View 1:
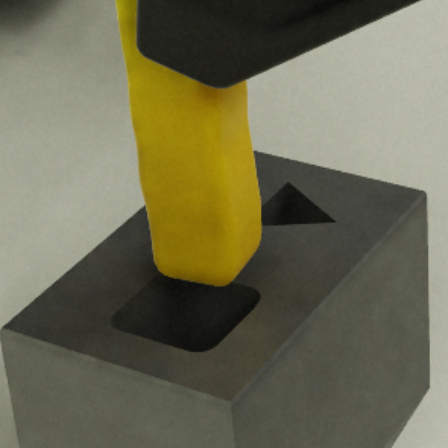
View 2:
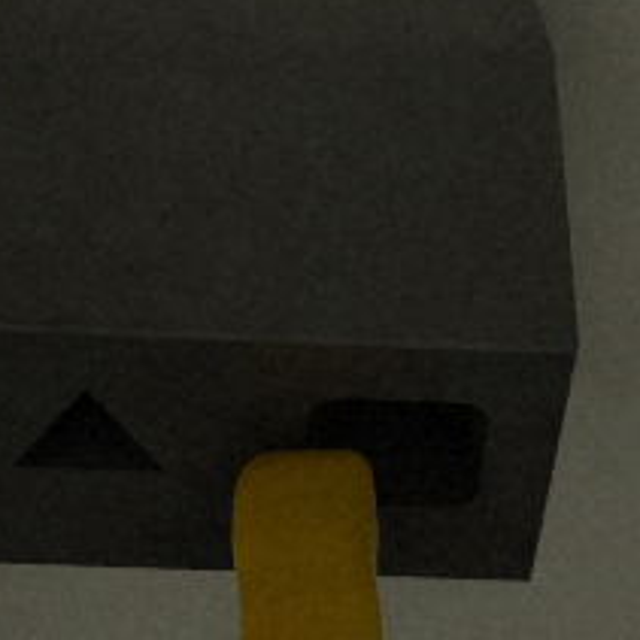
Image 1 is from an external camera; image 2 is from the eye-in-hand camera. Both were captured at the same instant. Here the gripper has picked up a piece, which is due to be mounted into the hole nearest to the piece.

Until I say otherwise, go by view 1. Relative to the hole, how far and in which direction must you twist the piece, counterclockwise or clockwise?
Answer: Twist it 7° clockwise.
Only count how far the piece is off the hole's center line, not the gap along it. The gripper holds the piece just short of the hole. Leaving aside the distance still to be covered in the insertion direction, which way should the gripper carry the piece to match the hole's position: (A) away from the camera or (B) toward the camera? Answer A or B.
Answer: B
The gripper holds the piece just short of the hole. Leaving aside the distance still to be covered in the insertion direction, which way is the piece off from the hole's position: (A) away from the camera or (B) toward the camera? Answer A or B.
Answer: A
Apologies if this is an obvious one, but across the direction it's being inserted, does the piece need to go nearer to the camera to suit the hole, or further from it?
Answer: nearer
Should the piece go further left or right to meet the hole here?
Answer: left
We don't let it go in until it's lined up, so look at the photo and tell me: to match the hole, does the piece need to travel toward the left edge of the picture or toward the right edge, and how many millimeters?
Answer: Toward the left edge, 3.6 mm
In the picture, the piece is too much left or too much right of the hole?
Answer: Too much right
